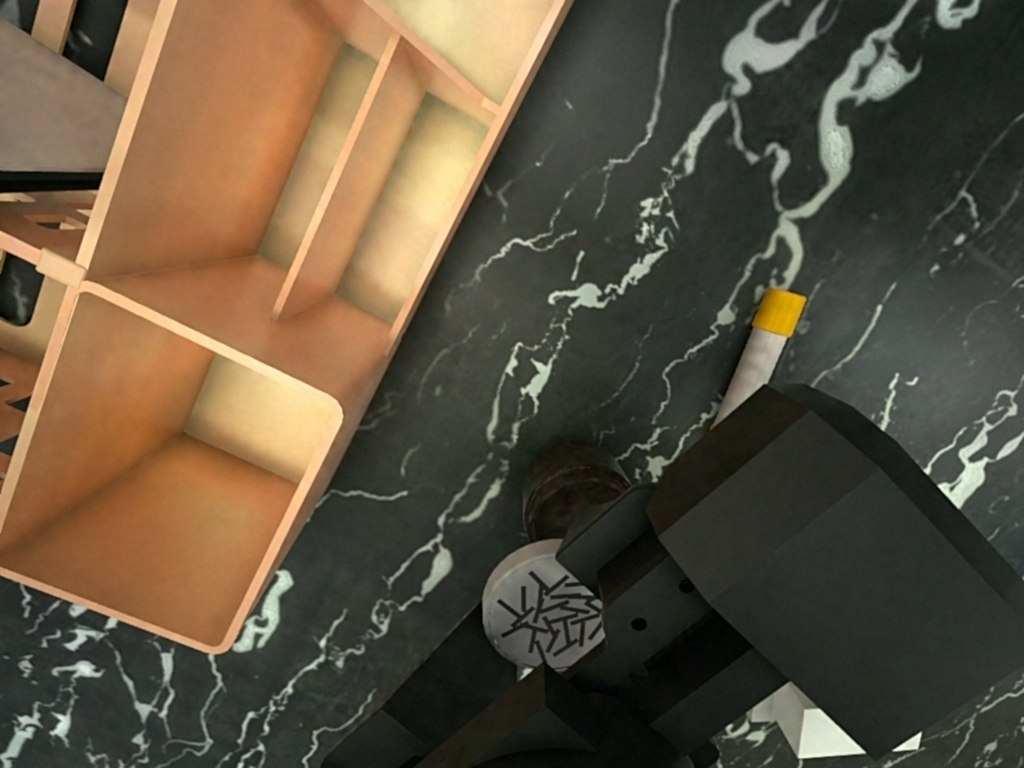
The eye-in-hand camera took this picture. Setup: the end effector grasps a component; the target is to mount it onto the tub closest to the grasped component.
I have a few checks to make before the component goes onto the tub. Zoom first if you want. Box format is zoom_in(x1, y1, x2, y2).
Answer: zoom_in(400, 390, 720, 710)
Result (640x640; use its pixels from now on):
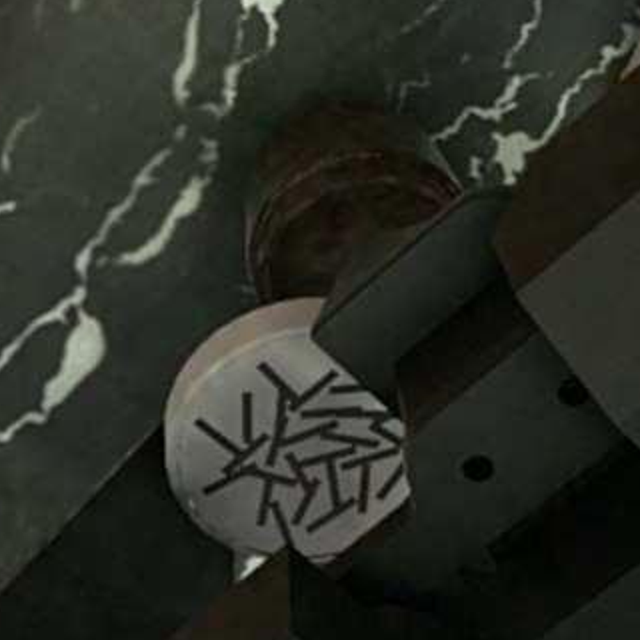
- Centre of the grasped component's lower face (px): [308, 416]
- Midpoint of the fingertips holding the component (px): [293, 327]
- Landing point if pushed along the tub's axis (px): [293, 321]

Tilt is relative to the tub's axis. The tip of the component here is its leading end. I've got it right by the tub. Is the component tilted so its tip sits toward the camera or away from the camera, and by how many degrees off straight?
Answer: Tip toward the camera, 3°

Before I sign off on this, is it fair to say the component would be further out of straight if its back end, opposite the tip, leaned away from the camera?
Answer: Yes
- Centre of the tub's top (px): [370, 275]

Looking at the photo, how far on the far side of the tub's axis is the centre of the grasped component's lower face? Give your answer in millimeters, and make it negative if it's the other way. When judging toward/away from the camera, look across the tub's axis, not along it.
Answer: 6.4

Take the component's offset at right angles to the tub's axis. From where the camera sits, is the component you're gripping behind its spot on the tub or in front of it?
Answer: Behind

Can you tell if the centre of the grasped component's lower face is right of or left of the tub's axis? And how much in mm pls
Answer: Left, 16.2 mm

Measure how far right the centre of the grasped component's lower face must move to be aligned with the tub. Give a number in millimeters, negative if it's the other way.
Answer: 16.2
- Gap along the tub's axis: 26.5 mm
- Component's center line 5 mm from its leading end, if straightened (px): [311, 437]
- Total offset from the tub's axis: 17.4 mm
